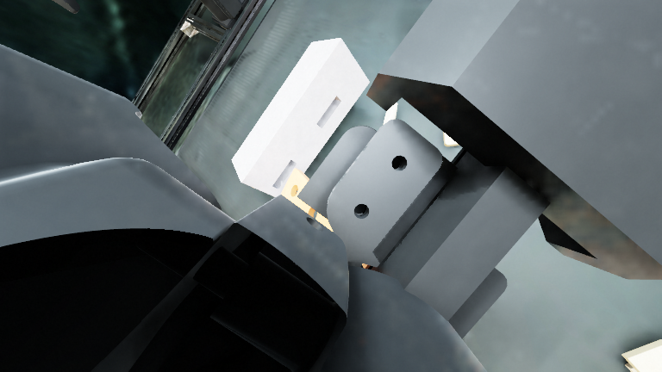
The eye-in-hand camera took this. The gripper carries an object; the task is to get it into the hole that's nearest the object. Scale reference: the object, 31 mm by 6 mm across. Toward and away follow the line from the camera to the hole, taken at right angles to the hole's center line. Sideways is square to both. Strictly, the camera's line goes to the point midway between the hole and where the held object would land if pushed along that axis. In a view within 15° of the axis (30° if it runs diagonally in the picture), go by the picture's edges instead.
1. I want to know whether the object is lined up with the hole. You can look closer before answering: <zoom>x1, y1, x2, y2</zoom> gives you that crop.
<zoom>250, 120, 370, 240</zoom>
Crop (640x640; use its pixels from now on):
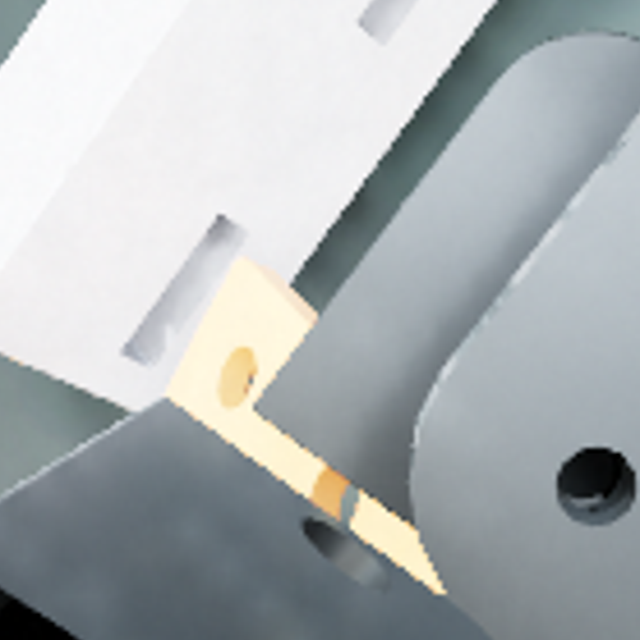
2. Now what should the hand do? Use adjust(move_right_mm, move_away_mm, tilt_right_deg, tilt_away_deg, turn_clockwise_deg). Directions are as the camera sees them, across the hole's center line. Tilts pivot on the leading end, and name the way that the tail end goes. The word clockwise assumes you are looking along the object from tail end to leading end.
adjust(0.3, -0.3, 1, 0, 8)
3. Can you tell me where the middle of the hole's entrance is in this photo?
(185, 292)
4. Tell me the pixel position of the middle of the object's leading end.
(213, 329)
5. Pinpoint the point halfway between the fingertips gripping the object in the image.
(421, 624)
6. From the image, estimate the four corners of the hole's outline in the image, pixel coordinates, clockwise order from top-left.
(219, 212), (251, 232), (152, 369), (118, 353)
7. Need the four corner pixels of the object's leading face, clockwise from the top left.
(238, 253), (266, 264), (190, 401), (161, 393)
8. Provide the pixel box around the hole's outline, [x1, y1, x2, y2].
[118, 212, 251, 369]
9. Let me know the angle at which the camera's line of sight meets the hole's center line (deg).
32°
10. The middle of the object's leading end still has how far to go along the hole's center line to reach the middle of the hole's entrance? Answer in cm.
1.5 cm
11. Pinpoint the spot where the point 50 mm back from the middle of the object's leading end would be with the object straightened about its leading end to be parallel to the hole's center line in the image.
(339, 481)
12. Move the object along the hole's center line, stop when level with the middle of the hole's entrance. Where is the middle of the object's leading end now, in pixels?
(184, 294)
